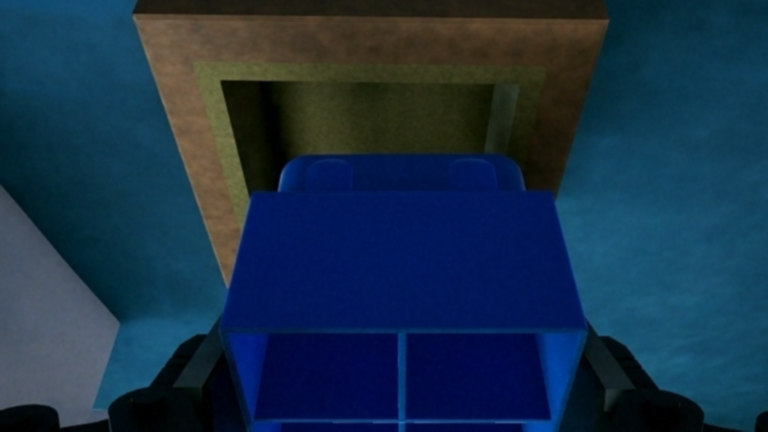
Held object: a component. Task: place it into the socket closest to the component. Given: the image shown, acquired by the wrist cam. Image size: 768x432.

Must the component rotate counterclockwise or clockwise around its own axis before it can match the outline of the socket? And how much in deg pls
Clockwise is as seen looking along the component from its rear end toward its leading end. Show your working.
Across its leading end, its midline runs from x=290, y=242 to x=512, y=241
Matched to the socket, that would run from x=290, y=241 to x=511, y=242
So it's rolled about 1° counterclockwise
=> Clockwise, 1 deg

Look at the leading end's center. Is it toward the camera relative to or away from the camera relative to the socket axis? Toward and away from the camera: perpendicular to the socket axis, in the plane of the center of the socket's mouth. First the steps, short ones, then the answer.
Leading end at x=401, y=241, socket at x=372, y=181
Gap along the axis ≈ 13.0 mm
Pushed straight in, it lands at x=401, y=203
Its miss has a component of 21.0 px away from the camera
Scale that way ≈ 2.41 px/mm
Offset = 21.0 / 2.41 = 8.7 mm
=> Away

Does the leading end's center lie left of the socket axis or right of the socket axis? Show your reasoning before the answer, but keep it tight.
Leading end at x=401, y=241, socket at x=372, y=181
Gap along the axis ≈ 13.0 mm
Pushed straight in, it lands at x=401, y=203
Its miss has a component of 30.2 px right
Scale that way ≈ 3.72 px/mm
Offset = 30.2 / 3.72 = 8.1 mm
=> Right

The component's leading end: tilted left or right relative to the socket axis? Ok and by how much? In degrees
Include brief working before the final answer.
Leading end at x=401, y=241
50 mm back along its center line: x=402, y=410
If it were straight, that would be at x=397, y=428
The difference has a component of 3.1 px right
At about 4.72 px/mm, that's 3.1 / 4.72 = 0.7 mm
Its rear end leans asin(0.7 / 50) = 1° that way, so its leading end points left
=> Left, 1 deg

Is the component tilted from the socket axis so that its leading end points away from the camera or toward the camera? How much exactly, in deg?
Away, 9 deg

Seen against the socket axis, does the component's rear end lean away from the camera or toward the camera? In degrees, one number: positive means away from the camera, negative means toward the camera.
-9
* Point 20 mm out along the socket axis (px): x=368, y=242
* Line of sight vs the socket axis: 49 deg
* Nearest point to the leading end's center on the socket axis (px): x=370, y=220
